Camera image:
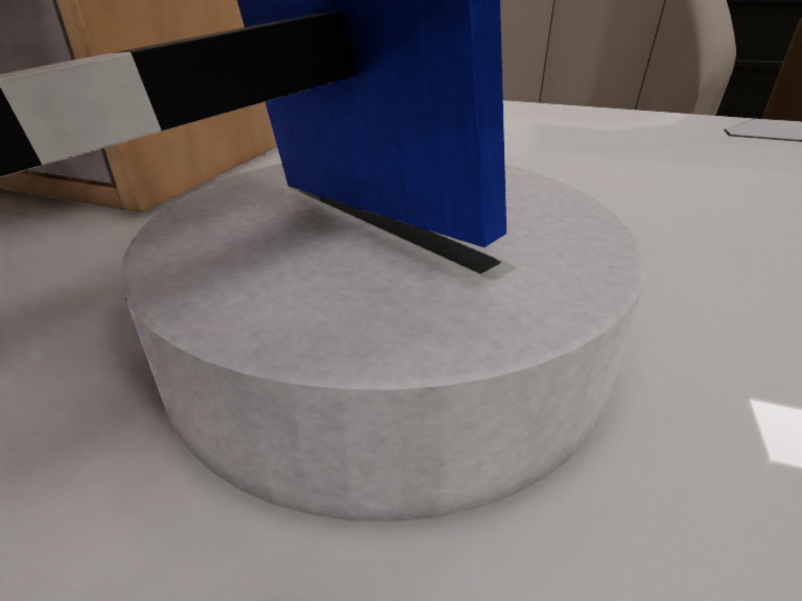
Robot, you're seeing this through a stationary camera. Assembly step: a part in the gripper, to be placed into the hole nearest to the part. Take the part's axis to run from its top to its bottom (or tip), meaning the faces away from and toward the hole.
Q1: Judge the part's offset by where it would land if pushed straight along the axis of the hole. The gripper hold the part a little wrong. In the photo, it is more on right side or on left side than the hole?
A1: Left side
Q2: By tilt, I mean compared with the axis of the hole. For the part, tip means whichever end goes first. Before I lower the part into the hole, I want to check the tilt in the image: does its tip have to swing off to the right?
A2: No
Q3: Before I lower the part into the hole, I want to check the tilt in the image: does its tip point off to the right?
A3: Yes
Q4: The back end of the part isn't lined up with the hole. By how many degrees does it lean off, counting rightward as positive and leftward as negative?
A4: -8°
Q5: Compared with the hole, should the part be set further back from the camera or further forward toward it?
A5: Further back
